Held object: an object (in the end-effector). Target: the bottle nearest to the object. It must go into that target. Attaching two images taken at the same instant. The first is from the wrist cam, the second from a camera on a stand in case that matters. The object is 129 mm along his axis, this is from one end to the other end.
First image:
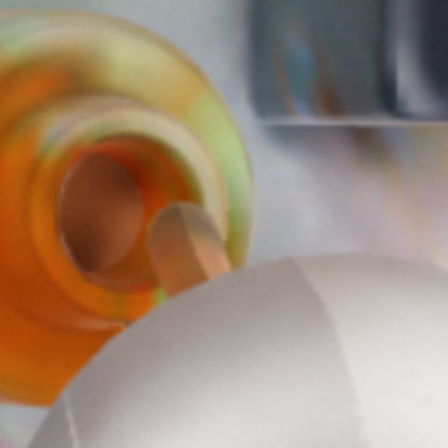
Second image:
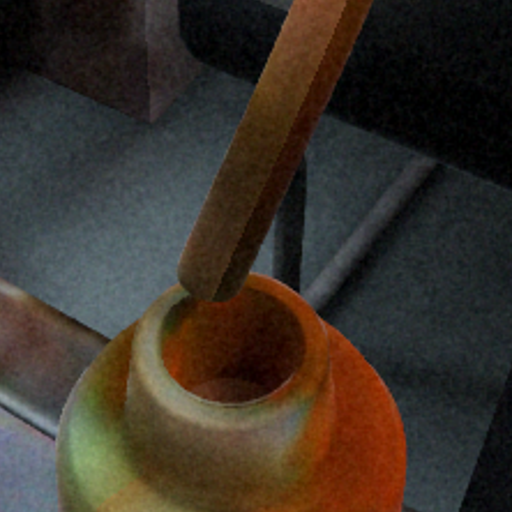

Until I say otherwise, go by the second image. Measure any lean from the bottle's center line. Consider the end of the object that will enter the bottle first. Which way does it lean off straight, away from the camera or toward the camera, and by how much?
Toward the camera, 9°
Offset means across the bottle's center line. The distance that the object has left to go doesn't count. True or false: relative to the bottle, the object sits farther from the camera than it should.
True
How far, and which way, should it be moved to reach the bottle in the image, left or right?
2 mm right
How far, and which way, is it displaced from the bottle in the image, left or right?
2 mm left
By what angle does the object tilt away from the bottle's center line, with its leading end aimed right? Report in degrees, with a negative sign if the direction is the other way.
-14
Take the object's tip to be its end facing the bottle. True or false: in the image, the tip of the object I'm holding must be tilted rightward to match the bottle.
True
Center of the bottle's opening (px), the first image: (131, 213)
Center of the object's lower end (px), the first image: (181, 236)
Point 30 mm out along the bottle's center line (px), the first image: (242, 218)
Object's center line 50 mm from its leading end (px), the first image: (245, 369)
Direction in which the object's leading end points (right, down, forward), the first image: [-0.05, -0.27, 0.96]
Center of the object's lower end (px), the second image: (207, 283)
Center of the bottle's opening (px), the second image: (230, 343)
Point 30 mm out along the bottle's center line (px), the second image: (236, 125)
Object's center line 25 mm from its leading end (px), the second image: (282, 65)
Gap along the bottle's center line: 0.007 m
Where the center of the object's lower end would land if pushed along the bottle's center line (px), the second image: (207, 326)
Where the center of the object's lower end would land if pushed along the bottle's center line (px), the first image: (157, 234)
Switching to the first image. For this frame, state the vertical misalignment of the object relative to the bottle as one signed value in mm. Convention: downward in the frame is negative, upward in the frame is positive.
-2 mm
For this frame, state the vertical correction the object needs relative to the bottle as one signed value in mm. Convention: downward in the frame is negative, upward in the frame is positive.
+2 mm
